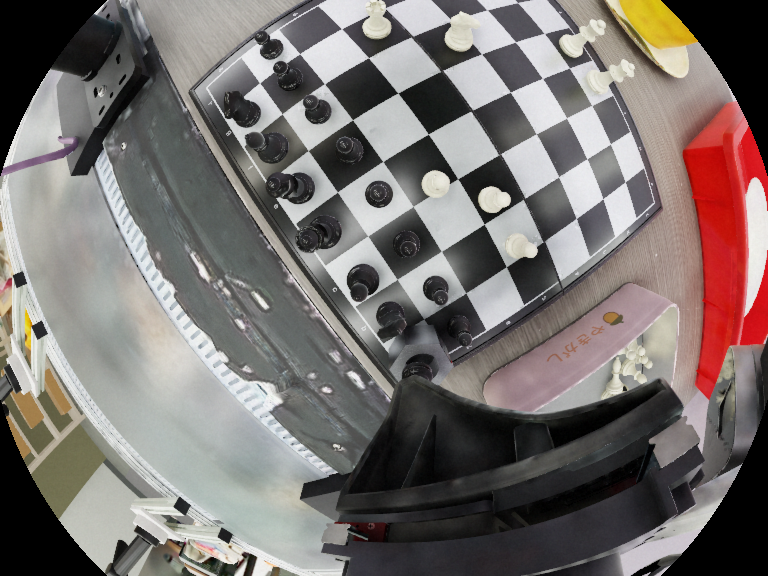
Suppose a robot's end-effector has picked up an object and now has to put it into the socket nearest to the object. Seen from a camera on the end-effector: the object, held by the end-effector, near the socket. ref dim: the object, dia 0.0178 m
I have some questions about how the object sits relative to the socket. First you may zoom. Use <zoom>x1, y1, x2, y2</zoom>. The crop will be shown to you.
<zoom>370, 310, 470, 410</zoom>
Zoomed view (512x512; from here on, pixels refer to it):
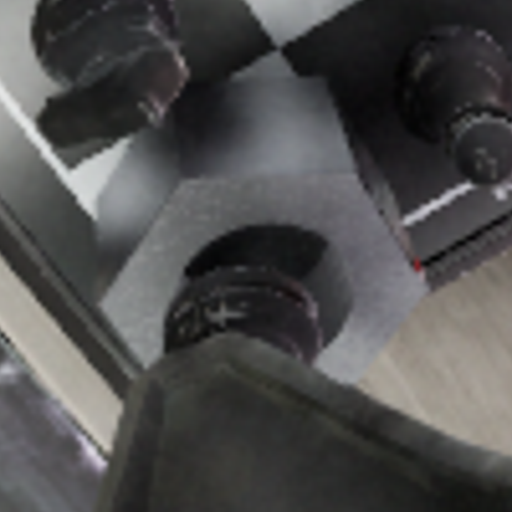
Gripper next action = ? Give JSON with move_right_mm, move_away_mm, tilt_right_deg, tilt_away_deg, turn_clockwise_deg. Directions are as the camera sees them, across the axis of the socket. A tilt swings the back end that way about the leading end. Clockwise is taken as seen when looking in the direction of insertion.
{"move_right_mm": 3.3, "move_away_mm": 0.8, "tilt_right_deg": 3, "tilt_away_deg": -12, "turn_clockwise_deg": 0}
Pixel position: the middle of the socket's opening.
(264, 300)
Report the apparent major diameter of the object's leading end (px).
153 px
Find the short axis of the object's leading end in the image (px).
103 px
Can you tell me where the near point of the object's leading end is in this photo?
(227, 264)
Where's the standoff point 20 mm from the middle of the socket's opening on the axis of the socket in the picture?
(285, 405)
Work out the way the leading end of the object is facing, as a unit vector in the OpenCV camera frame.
[0.02, -0.49, 0.87]
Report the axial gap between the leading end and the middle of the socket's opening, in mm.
3.5 mm
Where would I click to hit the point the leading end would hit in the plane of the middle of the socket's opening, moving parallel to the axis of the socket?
(235, 300)
